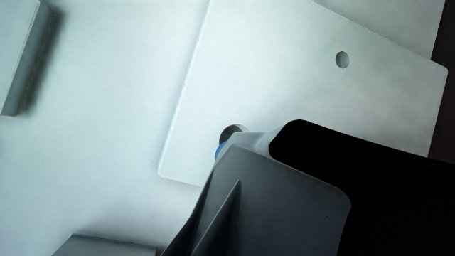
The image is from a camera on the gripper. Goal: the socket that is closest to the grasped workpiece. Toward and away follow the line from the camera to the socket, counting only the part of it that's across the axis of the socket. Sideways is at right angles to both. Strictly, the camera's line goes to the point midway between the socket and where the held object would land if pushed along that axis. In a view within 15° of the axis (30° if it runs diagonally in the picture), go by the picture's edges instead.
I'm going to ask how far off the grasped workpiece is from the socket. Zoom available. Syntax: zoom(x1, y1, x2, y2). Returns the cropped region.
zoom(170, 110, 280, 220)
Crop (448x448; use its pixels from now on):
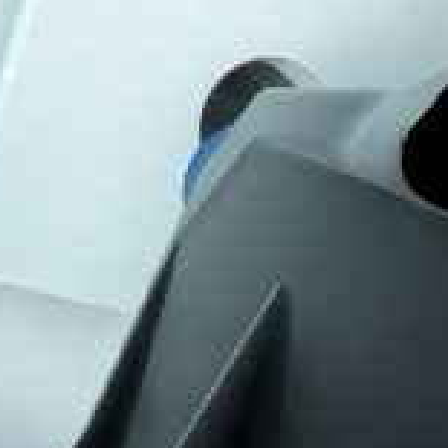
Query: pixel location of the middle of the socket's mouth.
[271, 129]
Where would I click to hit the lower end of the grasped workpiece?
[249, 190]
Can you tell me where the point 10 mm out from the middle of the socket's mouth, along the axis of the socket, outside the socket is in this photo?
[296, 137]
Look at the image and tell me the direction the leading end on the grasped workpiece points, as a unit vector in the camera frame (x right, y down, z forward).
[-0.25, 0.05, 0.97]
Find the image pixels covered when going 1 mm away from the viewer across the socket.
8.2
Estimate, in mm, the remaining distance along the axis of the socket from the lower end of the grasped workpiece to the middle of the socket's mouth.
1 mm
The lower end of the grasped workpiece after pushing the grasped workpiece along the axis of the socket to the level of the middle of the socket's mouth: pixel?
[246, 188]
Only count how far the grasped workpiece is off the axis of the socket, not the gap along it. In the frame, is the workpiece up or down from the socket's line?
It's down from the line in the frame.
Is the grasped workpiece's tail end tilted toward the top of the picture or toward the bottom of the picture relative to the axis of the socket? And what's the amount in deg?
up, 4°
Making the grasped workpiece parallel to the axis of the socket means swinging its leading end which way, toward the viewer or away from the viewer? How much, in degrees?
0°
